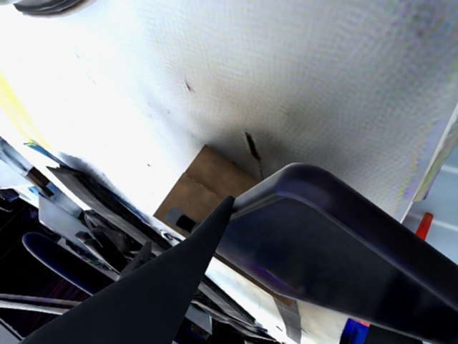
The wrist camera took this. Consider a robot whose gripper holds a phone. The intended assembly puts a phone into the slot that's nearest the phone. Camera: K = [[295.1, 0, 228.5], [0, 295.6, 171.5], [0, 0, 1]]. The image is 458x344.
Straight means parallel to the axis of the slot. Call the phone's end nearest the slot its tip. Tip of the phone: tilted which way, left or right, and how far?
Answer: 6° to the left
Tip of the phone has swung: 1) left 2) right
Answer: 1
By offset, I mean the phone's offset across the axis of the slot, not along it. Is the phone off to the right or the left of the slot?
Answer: It's off to the right.
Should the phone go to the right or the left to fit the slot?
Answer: It should go to the left.
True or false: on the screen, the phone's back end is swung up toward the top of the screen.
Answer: True
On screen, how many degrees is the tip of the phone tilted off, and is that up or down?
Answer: 11°, down
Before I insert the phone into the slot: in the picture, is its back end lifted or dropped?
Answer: Lifted
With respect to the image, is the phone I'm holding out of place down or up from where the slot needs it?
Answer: down
